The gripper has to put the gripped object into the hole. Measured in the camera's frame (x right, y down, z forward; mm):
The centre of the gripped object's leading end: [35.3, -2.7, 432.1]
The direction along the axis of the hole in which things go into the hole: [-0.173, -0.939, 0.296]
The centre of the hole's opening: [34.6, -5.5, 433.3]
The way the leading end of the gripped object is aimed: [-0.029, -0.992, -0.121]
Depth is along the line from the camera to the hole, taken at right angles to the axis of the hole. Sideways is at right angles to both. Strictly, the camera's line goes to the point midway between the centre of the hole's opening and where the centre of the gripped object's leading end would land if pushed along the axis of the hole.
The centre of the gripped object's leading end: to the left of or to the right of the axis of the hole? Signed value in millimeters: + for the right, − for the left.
0
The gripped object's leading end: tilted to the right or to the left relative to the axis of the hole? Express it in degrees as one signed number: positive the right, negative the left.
11
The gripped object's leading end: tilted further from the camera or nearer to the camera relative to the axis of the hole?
Nearer
